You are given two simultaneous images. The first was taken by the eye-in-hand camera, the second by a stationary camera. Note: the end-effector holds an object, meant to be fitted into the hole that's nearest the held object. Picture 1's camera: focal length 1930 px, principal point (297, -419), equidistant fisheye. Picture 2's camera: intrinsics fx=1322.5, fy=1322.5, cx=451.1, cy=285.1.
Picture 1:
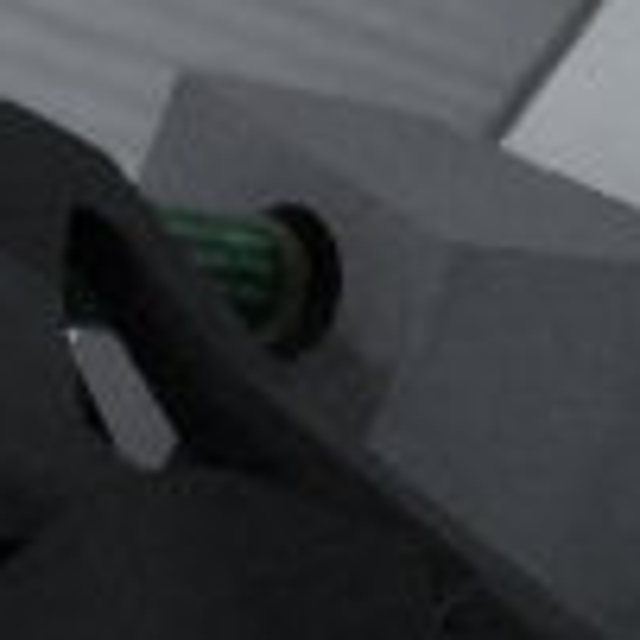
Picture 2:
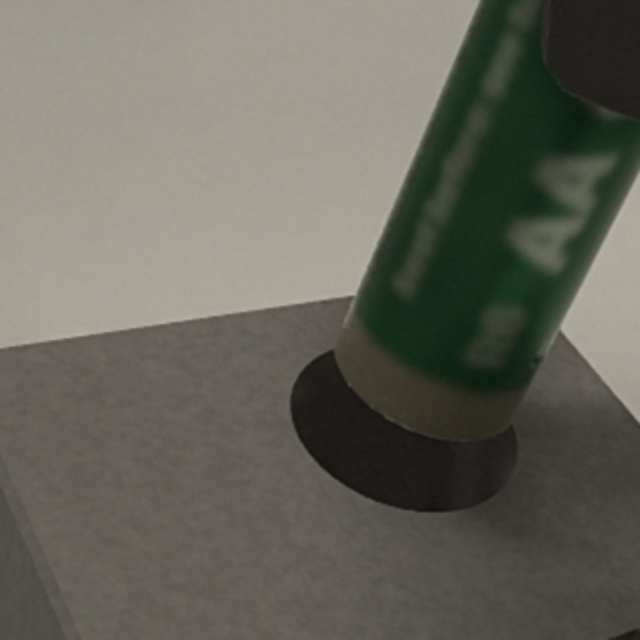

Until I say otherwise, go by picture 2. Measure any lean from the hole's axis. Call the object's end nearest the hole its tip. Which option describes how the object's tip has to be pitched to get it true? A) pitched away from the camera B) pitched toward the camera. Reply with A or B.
A
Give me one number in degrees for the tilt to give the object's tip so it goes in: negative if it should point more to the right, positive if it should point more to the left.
-3°
